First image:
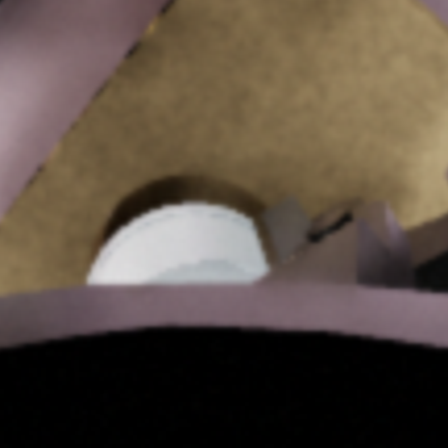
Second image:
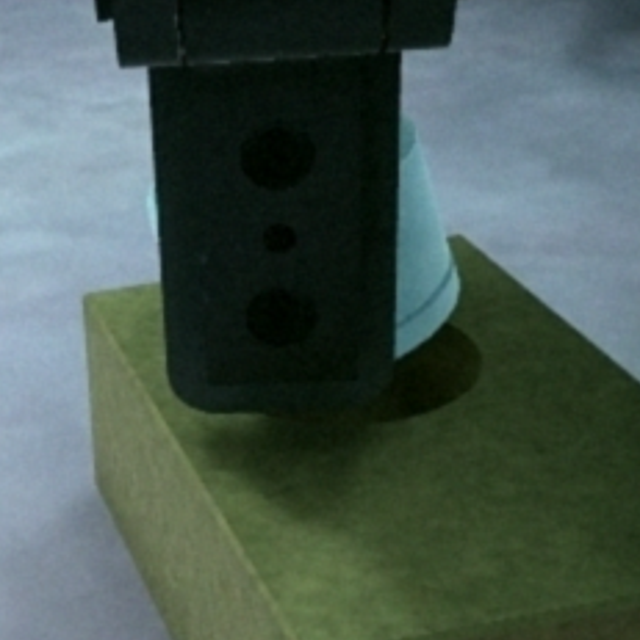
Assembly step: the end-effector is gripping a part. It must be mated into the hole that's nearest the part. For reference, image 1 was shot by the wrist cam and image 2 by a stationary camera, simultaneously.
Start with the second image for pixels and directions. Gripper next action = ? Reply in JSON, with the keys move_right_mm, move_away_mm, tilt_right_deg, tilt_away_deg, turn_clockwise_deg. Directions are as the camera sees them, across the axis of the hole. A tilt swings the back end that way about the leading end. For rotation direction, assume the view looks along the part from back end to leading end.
{"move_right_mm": 1.9, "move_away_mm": -1.0, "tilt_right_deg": 14, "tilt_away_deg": 5, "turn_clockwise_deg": 0}
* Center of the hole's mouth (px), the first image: (191, 277)
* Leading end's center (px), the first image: (189, 301)
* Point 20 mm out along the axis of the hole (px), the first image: (178, 317)
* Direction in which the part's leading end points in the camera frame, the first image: [-0.09, -0.51, 0.86]
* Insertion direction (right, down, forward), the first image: [0.11, -0.35, 0.93]
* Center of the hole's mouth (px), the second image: (340, 359)
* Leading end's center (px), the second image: (322, 314)
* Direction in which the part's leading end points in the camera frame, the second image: [0.33, 0.81, 0.48]
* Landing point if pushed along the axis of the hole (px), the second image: (322, 354)
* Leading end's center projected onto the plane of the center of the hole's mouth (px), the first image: (192, 292)
